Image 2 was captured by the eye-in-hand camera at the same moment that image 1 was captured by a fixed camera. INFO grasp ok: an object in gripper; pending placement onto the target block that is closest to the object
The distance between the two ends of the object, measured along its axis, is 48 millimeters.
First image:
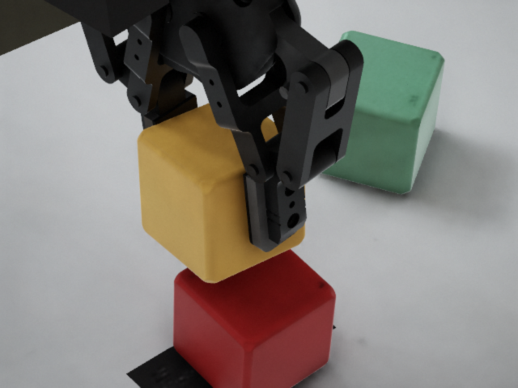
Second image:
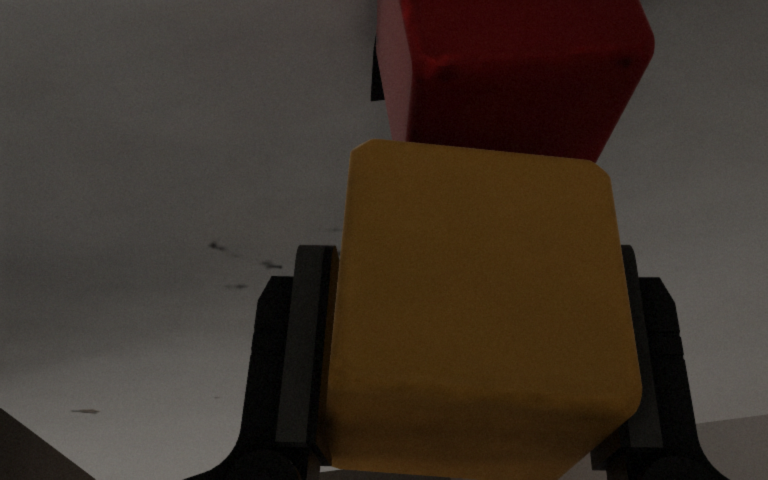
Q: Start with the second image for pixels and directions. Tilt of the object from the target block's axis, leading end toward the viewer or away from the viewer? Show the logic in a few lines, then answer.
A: If it were straight, the object would be seen about 63° from end-on
It's seen about 55° from end-on
Its tail end leans 63 - 55 = 8° toward the viewer, so its leading end points away from the viewer
Answer: Away
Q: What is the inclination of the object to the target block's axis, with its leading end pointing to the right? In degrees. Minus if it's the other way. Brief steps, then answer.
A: Leading end at (459, 217)
30 mm back along its center line: (460, 349)
If it were straight, that would be at (489, 354)
The difference has a component of 25.5 px to the left
At about 5.31 px/mm, that's 25.5 / 5.31 = 4.8 mm
Its tail end leans asin(4.8 / 30) = 9° that way, so its leading end points to the right
Answer: +9
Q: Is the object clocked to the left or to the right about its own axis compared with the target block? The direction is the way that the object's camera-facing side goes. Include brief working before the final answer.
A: Across its leading end, its midline runs from (346, 206) to (570, 227)
Matched to the target block, that would run from (346, 210) to (572, 223)
So it's rolled about 4° to the right
Answer: Right
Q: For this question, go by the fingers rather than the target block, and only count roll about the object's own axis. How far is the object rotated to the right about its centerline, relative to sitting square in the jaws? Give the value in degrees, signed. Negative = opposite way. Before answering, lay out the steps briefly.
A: Across its leading end, its midline runs from (346, 206) to (570, 227)
Square in the fingers, that would run from (347, 215) to (574, 218)
So it's rolled about 8° to the right
Answer: +8
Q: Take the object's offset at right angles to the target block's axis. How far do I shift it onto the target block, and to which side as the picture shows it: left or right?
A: 16.1 mm to the right
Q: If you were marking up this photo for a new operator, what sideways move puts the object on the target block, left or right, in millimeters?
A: Right, 16.1 mm
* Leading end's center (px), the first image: (223, 237)
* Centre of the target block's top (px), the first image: (255, 282)
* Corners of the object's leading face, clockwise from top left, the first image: (140, 230), (236, 188), (307, 243), (209, 288)
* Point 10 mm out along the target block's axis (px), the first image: (256, 266)
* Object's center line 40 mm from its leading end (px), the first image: (220, 153)
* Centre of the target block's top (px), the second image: (517, 132)
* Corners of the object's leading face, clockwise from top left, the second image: (353, 131), (610, 157), (539, 282), (341, 264)
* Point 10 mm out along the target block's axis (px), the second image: (528, 171)
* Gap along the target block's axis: 16.7 mm
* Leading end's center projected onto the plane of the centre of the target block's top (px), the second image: (444, 151)
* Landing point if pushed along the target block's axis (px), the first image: (222, 264)
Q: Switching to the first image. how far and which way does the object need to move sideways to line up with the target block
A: 13.6 mm right
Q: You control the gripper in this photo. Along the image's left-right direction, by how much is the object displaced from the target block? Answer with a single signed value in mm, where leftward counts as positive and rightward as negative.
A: +13.6 mm
